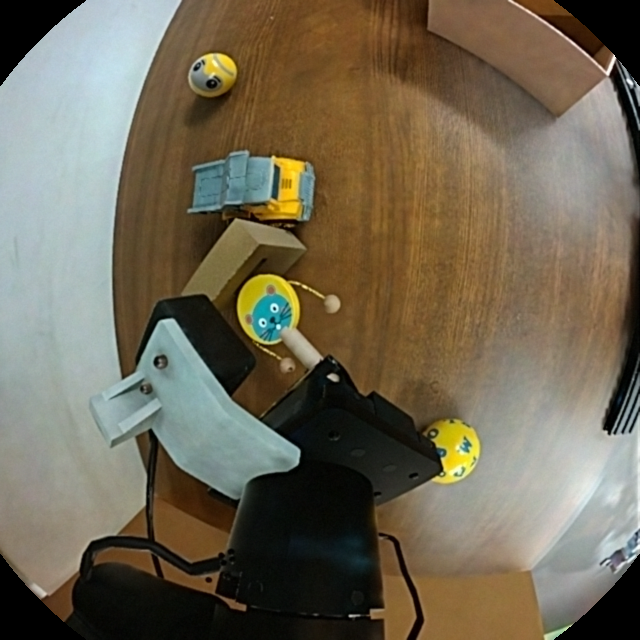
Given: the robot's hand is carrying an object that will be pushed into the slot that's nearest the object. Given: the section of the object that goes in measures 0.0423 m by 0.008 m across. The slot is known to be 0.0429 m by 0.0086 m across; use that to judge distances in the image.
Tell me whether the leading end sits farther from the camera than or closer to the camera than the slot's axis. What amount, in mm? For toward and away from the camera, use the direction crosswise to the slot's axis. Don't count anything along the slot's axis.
Can't tell exactly from this view: somewhere between 7.0 mm closer and 4.0 mm farther. A closer look or another angle would help.
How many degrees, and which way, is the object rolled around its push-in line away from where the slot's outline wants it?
3° counterclockwise.
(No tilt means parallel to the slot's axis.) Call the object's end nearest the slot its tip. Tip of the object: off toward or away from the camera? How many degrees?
Away, 8°
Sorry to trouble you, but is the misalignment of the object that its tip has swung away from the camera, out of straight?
Yes
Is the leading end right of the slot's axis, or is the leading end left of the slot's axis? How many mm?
left, 5.0 mm
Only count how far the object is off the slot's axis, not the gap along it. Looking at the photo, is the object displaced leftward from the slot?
Yes
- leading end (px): [246, 286]
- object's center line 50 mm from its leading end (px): [288, 333]
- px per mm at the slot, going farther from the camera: 0.4
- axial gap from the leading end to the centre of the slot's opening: 3.0 mm
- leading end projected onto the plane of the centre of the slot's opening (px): [243, 283]
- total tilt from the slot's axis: 8 deg
